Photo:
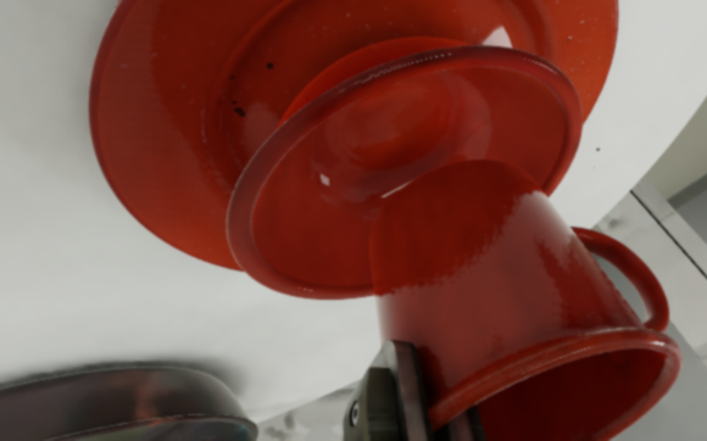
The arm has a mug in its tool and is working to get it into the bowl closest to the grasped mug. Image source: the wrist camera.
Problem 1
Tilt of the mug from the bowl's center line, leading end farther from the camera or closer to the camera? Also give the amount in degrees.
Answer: Farther, 13°
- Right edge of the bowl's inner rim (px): (571, 134)
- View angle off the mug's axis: 50°
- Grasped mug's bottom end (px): (458, 228)
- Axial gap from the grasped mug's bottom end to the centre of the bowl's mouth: 17.2 mm
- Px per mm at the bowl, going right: 2.2
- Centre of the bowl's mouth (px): (431, 203)
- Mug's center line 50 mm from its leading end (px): (501, 332)
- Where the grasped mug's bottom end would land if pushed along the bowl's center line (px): (443, 198)
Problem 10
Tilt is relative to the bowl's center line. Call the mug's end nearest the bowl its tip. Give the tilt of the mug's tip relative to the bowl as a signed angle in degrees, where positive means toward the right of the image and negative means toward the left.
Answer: +3°
